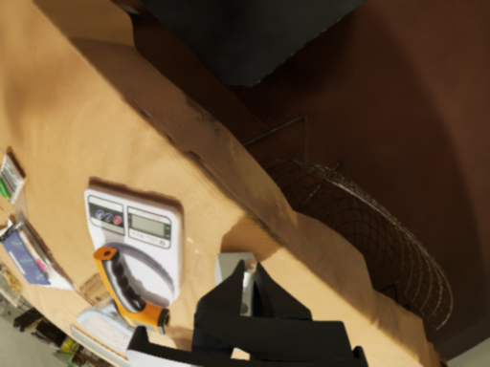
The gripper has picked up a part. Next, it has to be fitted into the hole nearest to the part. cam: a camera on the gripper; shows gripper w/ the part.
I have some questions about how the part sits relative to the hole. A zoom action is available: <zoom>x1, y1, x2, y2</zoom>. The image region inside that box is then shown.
<zoom>180, 240, 280, 340</zoom>
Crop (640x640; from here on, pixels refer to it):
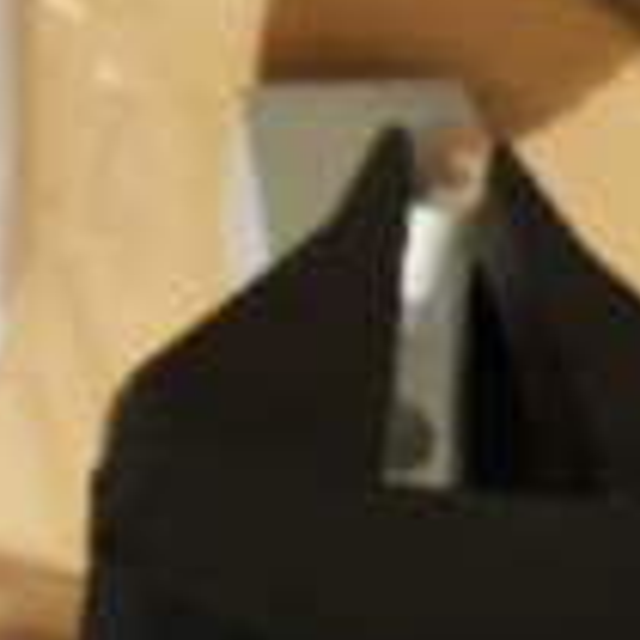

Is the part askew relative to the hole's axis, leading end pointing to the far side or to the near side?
far side

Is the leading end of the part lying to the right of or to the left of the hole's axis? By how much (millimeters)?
left, 3.3 mm

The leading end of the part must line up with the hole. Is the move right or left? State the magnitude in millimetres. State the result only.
right, 3.3 mm

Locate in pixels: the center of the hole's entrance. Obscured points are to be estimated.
(389, 435)

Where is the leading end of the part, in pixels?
(406, 307)

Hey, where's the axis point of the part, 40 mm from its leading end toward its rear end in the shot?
(443, 176)

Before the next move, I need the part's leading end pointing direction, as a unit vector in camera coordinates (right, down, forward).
[-0.11, 0.73, 0.68]

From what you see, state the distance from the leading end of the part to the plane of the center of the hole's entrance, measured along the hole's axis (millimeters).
34.1 mm

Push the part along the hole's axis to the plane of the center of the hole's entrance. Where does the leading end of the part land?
(367, 430)

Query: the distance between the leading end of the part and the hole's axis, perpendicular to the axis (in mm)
3.4 mm

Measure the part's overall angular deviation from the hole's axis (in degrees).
13°
